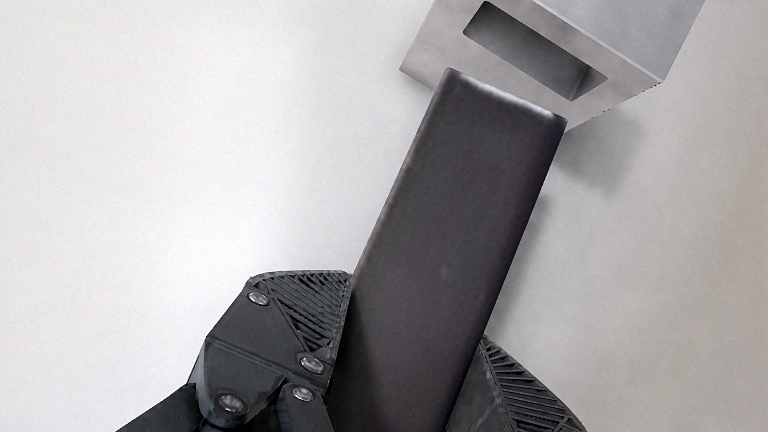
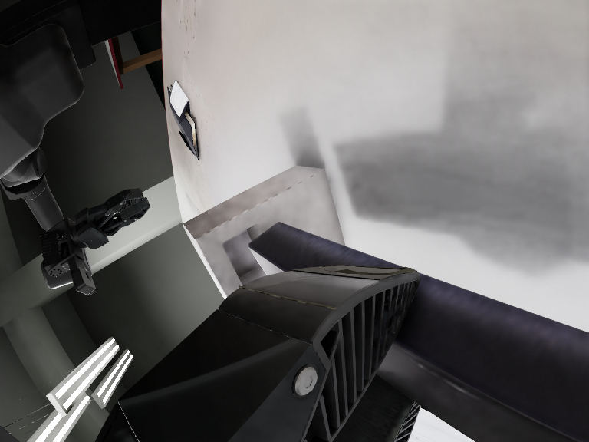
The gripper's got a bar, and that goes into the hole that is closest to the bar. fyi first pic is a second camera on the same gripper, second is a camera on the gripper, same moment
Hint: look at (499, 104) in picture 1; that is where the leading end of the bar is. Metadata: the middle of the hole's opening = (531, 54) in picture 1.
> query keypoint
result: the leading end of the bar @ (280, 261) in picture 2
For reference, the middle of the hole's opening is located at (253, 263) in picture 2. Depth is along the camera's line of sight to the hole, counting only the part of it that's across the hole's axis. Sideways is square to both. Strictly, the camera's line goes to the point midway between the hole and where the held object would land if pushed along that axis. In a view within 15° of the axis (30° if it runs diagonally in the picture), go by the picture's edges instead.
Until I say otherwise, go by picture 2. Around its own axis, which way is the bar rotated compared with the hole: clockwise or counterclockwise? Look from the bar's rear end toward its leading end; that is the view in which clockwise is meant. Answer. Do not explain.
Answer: counterclockwise
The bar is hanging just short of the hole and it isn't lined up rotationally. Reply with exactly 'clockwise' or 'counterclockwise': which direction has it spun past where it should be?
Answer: counterclockwise
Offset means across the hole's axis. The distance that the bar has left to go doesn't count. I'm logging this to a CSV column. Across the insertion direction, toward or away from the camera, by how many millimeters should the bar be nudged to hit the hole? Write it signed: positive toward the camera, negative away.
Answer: 4.0
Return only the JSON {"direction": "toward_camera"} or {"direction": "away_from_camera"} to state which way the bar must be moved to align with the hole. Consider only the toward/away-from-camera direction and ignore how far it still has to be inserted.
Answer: {"direction": "toward_camera"}
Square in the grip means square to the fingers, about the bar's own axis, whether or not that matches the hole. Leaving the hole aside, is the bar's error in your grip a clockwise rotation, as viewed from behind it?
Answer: No
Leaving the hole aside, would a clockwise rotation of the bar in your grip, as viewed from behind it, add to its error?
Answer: No
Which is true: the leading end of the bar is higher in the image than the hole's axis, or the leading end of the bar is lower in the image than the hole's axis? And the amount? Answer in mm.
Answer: higher, 10.4 mm
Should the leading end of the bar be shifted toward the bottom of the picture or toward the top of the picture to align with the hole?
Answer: down
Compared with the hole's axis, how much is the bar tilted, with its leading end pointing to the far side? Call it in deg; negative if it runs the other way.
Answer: 6
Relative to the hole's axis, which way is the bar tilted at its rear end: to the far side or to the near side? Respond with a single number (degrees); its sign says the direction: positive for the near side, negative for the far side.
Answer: 6
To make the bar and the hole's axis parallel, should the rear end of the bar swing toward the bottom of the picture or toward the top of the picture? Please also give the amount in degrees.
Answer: down, 1°
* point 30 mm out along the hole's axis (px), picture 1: (486, 135)
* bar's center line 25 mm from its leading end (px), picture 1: (470, 172)
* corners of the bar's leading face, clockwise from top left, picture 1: (447, 64), (570, 118), (546, 139), (436, 91)
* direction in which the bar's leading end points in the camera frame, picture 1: [0.40, -0.90, 0.17]
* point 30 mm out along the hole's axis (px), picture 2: (278, 283)
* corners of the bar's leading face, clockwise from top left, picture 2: (245, 244), (278, 220), (309, 275), (281, 298)
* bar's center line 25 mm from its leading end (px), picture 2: (302, 275)
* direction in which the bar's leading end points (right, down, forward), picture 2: [-0.48, -0.16, 0.86]
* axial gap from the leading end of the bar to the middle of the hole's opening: 14.3 mm
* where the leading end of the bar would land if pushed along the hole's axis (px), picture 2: (268, 253)
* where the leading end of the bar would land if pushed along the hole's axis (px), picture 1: (519, 68)
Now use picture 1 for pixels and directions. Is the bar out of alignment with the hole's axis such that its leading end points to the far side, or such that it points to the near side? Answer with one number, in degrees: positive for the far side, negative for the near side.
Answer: 1
